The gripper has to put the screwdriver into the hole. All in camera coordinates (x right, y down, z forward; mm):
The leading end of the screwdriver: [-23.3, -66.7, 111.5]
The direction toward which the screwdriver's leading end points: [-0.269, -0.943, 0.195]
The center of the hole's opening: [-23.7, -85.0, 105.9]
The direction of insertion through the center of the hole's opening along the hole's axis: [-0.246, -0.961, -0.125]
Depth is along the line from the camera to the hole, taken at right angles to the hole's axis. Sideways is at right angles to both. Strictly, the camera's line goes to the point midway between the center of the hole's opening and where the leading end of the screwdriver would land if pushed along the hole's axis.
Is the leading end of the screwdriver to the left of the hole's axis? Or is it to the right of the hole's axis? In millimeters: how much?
left, 4.0 mm
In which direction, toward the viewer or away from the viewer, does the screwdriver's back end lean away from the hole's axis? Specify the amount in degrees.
toward, 18 degrees
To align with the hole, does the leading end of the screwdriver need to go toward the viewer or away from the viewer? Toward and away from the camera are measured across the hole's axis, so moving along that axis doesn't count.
toward
